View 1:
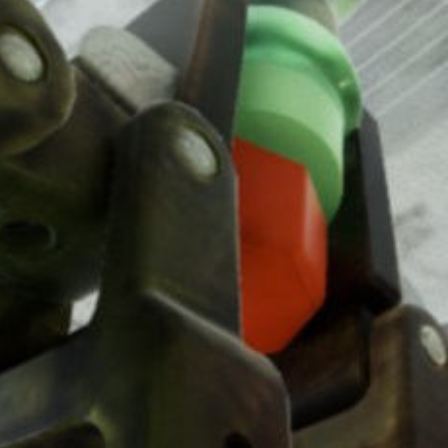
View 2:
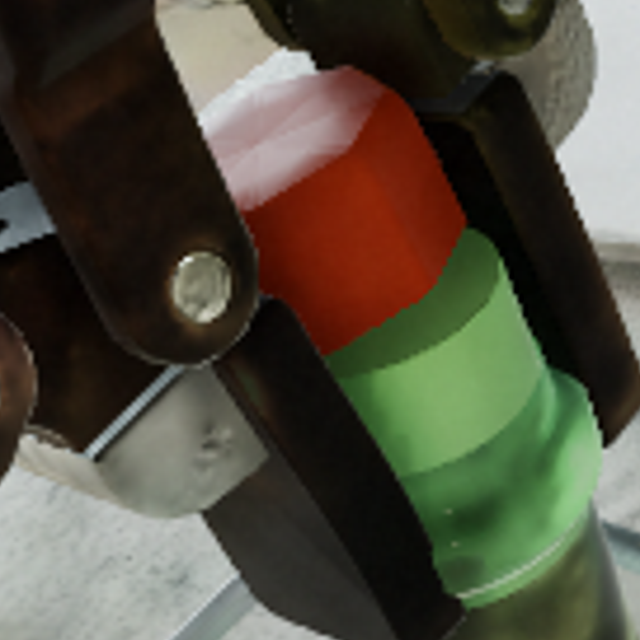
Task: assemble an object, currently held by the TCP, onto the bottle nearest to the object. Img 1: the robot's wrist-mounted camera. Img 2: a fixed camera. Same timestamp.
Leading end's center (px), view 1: (223, 216)
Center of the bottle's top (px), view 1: (250, 189)
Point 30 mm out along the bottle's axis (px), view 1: (233, 382)
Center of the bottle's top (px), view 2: (372, 295)
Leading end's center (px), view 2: (327, 273)
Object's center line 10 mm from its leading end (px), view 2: (275, 178)
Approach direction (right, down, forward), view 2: [0.33, 0.76, 0.56]
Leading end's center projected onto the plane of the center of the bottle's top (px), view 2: (333, 287)
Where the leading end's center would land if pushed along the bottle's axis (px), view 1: (224, 209)

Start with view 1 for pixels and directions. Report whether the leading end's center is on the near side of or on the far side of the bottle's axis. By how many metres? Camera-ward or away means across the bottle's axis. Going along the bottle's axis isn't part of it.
Far side, 0.003 m

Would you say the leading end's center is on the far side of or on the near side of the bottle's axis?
Far side

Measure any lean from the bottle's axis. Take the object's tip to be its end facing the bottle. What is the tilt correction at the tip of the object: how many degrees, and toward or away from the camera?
6° away from the camera

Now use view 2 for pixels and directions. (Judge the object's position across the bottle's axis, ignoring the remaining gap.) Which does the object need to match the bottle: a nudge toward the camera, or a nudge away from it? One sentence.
It needs a nudge toward the camera.
